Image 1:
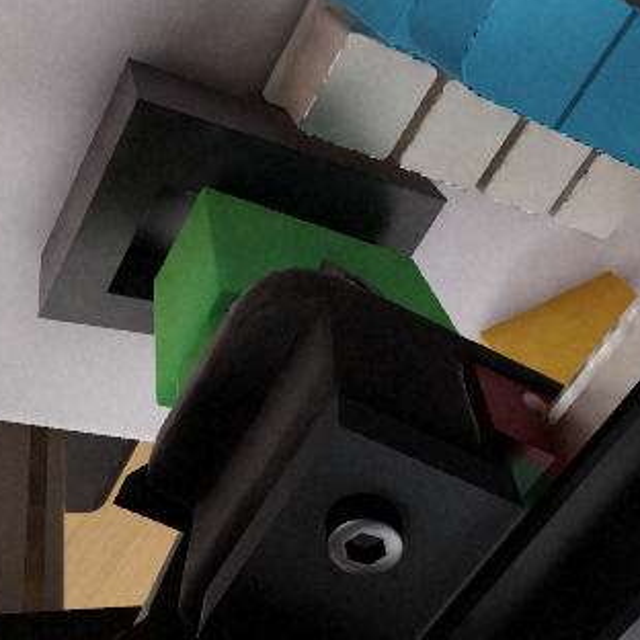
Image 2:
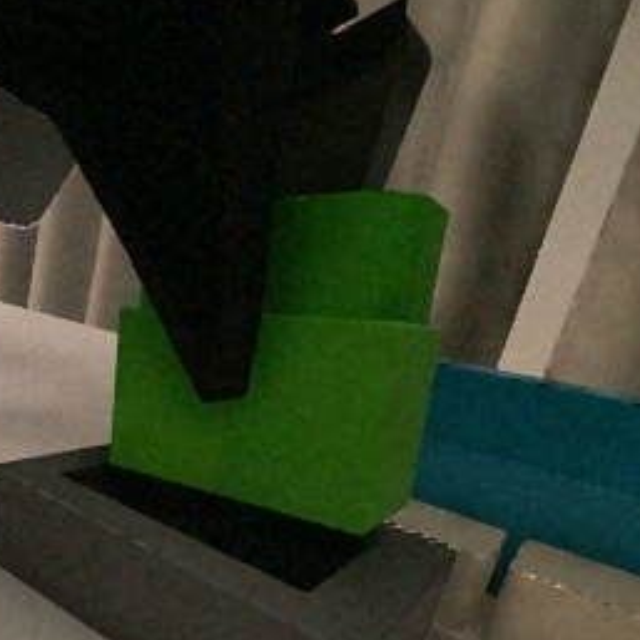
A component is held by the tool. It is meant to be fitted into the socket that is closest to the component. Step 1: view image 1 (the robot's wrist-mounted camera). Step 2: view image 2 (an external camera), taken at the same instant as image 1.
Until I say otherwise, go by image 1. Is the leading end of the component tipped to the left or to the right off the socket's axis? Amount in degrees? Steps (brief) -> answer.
Leading end at (289, 270)
10 mm back along its center line: (297, 295)
If it were straight, that would be at (301, 296)
The difference has a component of 3.2 px to the left
At about 4.15 px/mm, that's 3.2 / 4.15 = 0.8 mm
Its back end leans asin(0.8 / 10) = 5° that way, so its leading end points to the right
Answer: 5° right

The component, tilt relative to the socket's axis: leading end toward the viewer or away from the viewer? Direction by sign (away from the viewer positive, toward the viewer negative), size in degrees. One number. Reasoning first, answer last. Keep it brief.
Leading end at (289, 270)
10 mm back along its center line: (297, 295)
If it were straight, that would be at (301, 296)
The difference has a component of 2.5 px toward the viewer
At about 2.94 px/mm, that's 2.5 / 2.94 = 0.9 mm
Its back end leans asin(0.9 / 10) = 5° that way, so its leading end points away from the viewer
Answer: 5

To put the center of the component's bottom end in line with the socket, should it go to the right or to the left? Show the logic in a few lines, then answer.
Leading end at (289, 270), socket at (250, 265)
Gap along the axis ≈ 7.5 mm
Pushed straight in, it lands at (280, 252)
Its miss has a component of 33.2 px to the right
Scale that way ≈ 3.81 px/mm
Offset = 33.2 / 3.81 = 8.7 mm
Answer: Left
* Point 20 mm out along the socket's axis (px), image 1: (271, 319)
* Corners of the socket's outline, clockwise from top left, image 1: (159, 182), (377, 241), (322, 331), (106, 292)
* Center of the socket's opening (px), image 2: (206, 508)
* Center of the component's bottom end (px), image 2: (249, 483)
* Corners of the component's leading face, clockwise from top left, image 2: (107, 463), (177, 449), (409, 504), (362, 536)
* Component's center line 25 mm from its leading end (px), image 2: (263, 374)
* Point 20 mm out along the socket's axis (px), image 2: (223, 426)
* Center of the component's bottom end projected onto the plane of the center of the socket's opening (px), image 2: (242, 512)
